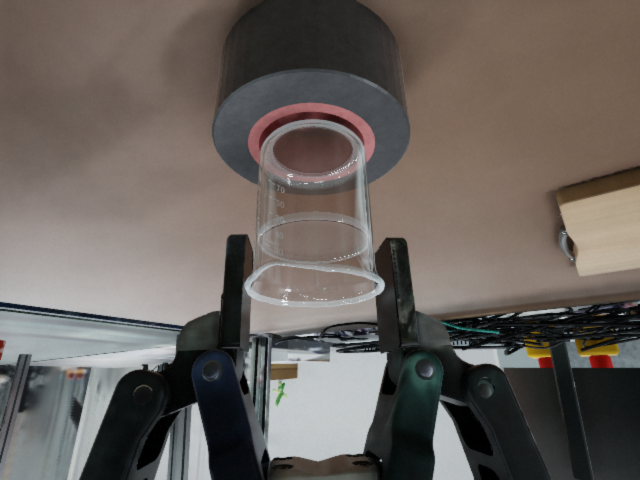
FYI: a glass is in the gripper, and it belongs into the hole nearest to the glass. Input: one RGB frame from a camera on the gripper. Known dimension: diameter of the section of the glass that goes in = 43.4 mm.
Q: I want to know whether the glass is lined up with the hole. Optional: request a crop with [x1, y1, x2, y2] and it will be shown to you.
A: [140, 40, 480, 380]
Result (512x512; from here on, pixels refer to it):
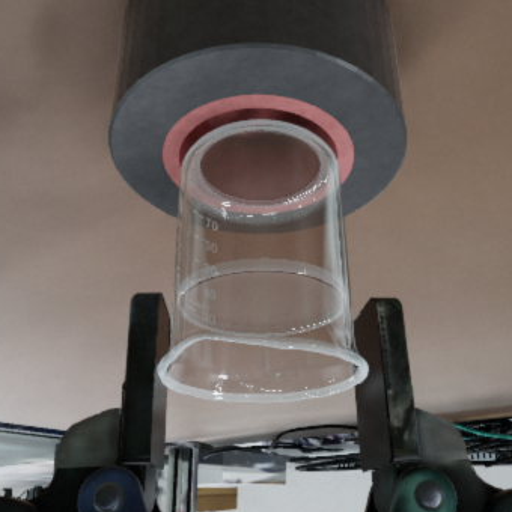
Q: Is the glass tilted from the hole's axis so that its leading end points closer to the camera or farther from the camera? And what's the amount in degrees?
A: farther, 1°
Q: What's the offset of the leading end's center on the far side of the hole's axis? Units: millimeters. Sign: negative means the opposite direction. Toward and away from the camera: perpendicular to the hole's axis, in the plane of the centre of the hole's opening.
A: -2.0
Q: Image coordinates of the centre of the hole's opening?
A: (258, 164)
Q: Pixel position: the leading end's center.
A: (260, 166)
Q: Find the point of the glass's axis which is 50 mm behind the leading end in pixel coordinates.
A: (262, 337)
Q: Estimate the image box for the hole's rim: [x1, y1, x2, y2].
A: [179, 107, 337, 206]
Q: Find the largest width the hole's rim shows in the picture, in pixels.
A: 159 px
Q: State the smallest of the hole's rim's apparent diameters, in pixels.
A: 98 px
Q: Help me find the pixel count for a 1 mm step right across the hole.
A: 3.5
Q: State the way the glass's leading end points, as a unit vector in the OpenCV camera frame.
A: [-0.02, -0.92, 0.40]
